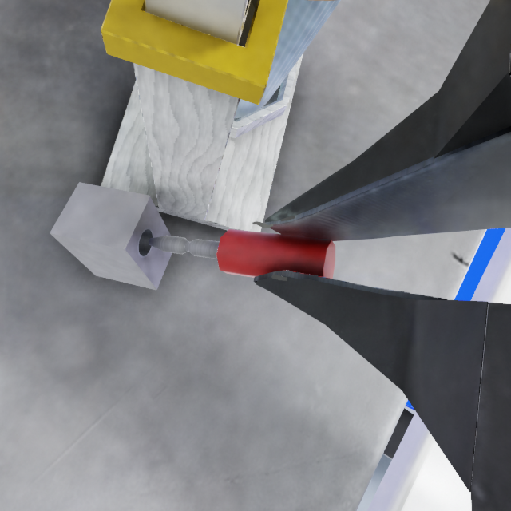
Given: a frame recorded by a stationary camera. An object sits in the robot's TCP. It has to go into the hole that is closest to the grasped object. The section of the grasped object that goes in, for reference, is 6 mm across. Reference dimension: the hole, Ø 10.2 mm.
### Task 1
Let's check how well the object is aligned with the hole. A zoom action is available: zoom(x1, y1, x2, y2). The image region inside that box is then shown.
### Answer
zoom(130, 180, 240, 290)
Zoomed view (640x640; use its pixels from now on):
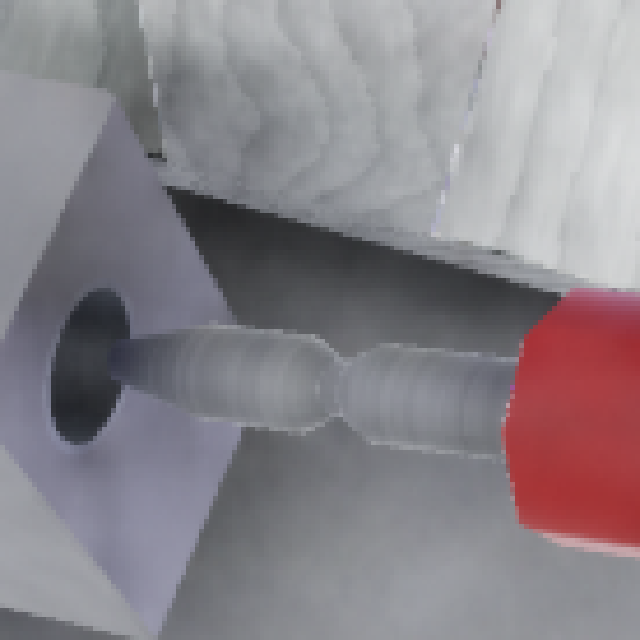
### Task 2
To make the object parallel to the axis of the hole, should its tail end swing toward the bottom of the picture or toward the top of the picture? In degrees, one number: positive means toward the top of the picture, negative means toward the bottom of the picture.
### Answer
-4
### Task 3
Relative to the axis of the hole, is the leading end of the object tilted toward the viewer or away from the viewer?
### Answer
Away
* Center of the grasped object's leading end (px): (118, 360)
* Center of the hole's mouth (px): (91, 366)
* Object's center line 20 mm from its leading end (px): (385, 394)
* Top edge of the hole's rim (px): (108, 288)
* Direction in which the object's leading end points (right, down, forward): [-0.91, -0.12, 0.40]
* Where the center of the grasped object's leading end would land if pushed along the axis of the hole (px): (93, 354)
